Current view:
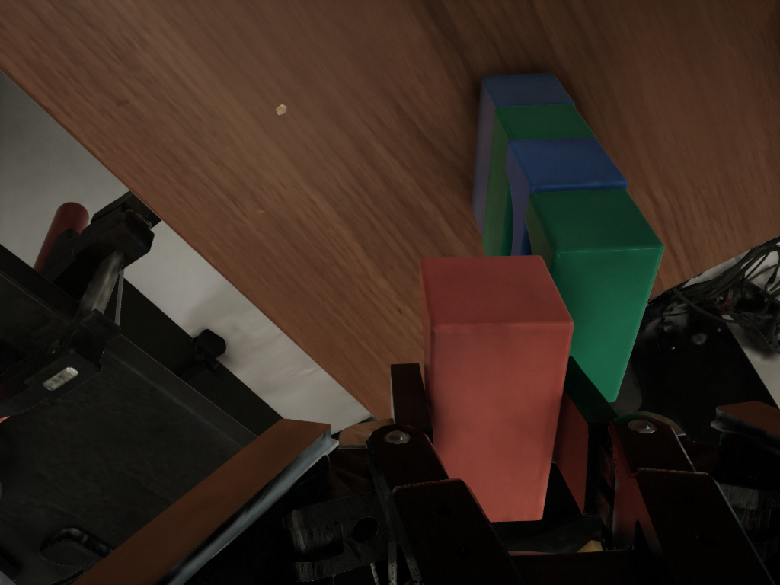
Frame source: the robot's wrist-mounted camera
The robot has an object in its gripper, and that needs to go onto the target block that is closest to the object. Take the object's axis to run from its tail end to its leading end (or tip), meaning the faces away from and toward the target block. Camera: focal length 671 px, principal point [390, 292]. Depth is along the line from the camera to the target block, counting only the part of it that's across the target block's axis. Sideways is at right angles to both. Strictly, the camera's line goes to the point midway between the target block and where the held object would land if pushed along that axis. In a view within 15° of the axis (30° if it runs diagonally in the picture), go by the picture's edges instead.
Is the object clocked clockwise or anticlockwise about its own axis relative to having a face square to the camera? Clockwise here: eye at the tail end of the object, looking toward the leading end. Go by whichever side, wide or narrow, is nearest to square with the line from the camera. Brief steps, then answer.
Across its leading end, its midline runs from [417, 357] to [529, 354]
Square to the camera, that would run from [419, 367] to [529, 343]
So it's rolled about 14° clockwise
=> clockwise
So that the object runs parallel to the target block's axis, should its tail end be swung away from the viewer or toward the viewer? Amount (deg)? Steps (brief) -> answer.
If it were straight, the object would be seen about 46° from end-on
It's seen about 38° from end-on
Its tail end leans 46 - 38 = 8° toward the viewer, so its leading end points away from the viewer
=> away, 8 degrees
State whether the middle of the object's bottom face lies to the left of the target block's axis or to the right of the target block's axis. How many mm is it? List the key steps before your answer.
Leading end at [473, 355], target block at [589, 336]
Gap along the axis ≈ 8.8 mm
Pushed straight on, it lands at [467, 332]
Its miss has a component of 113.2 px to the left
Scale that way ≈ 3.69 px/mm
Offset = 113.2 / 3.69 = 30.7 mm
=> left, 30.7 mm
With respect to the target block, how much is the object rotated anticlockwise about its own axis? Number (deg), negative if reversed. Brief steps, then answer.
Across its leading end, its midline runs from [417, 357] to [529, 354]
Matched to the target block, that would run from [417, 357] to [529, 354]
So it's rolled about 0°
=> 0
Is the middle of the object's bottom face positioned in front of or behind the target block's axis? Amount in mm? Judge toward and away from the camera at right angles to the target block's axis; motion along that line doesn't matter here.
in front, 16.6 mm
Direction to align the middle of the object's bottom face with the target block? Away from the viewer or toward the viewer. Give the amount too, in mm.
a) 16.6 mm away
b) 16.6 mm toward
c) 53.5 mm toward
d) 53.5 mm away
a
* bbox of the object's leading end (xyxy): [416, 253, 541, 441]
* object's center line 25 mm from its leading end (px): [489, 421]
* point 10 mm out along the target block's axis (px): [601, 361]
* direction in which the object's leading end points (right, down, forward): [-0.04, -0.52, 0.85]
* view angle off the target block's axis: 48 degrees
